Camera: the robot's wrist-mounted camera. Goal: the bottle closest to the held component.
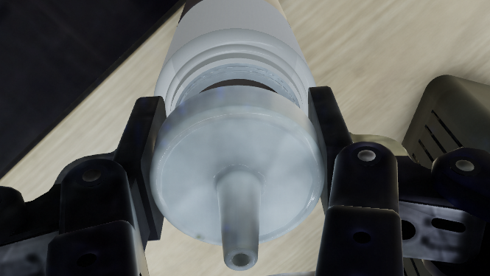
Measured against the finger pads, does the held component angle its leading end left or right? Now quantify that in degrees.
0°
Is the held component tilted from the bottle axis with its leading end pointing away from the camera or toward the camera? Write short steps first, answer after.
If it were straight, the held component would be seen about 30° from end-on
It's seen about 34° from end-on
Its rear end leans 34 - 30 = 4° away from the camera, so its leading end points toward the camera
Final answer: toward
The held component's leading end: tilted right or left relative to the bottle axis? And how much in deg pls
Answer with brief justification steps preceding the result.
Leading end at x=238, y=158
30 mm back along its center line: x=240, y=246
If it were straight, that would be at x=241, y=235
The difference has a component of 1.6 px left
At about 5.26 px/mm, that's 1.6 / 5.26 = 0.3 mm
Its rear end leans asin(0.3 / 30) = 1° that way, so its leading end points right
Final answer: right, 1°
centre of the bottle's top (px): x=238, y=131
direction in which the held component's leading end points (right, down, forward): [-0.12, -0.52, 0.85]
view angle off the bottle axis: 26°
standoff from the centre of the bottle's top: 14.2 mm
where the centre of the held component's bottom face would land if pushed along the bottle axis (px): x=237, y=132
